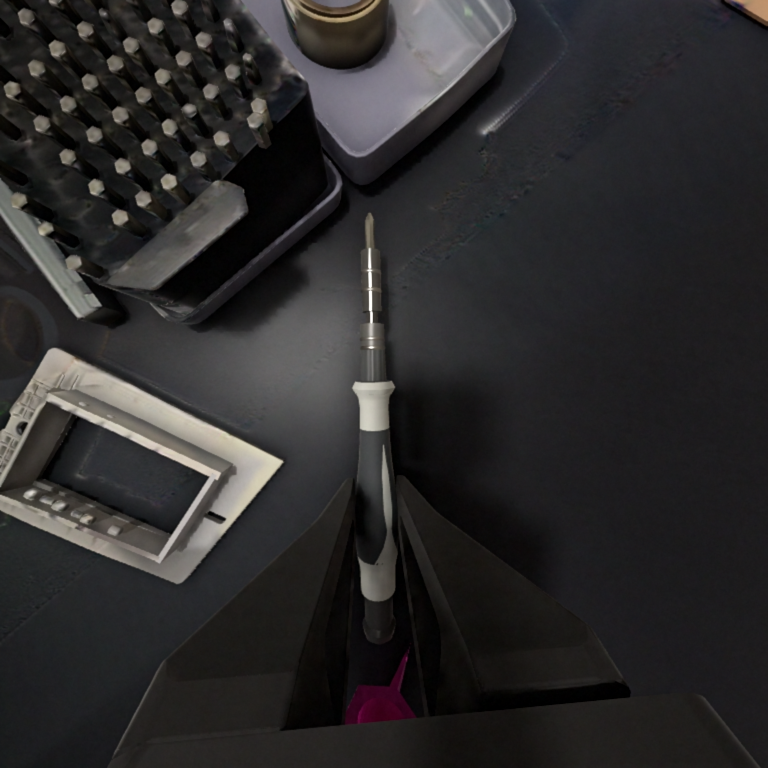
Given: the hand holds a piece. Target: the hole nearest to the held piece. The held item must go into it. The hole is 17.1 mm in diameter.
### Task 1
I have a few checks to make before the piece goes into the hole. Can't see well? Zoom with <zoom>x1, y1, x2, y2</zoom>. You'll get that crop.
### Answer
<zoom>170, 388, 550, 768</zoom>
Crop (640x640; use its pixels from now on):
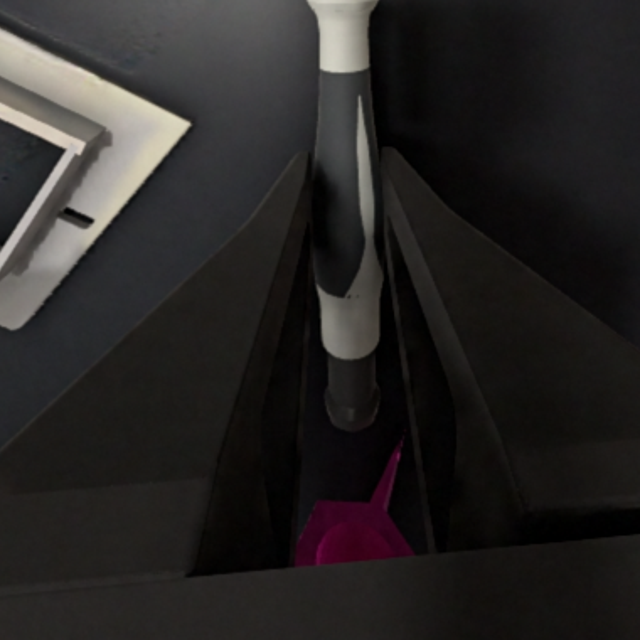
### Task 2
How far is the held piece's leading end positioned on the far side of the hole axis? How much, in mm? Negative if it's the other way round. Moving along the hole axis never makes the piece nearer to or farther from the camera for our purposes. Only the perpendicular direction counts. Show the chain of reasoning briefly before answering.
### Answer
Leading end at (352, 406), hole at (358, 569)
Gap along the axis ≈ 12.9 mm
Pushed straight in, it lands at (340, 459)
Its miss has a component of 93.1 px away from the camera
Scale that way ≈ 4.64 px/mm
Offset = 93.1 / 4.64 = 20.1 mm
Final answer: 20.1
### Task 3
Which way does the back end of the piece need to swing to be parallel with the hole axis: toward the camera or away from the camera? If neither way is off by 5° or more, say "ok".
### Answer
away
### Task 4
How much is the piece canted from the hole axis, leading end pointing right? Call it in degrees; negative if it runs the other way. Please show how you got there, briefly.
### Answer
Leading end at (352, 406)
50 mm back along its center line: (347, 209)
If it were straight, that would be at (399, 204)
The difference has a component of 46.6 px left
At about 4.21 px/mm, that's 46.6 / 4.21 = 11.1 mm
Its back end leans asin(11.1 / 50) = 13° that way, so its leading end points right
Final answer: 13
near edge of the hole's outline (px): (348, 623)
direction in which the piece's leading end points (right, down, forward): [0.02, 1.00, 0.08]
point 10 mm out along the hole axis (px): (370, 519)
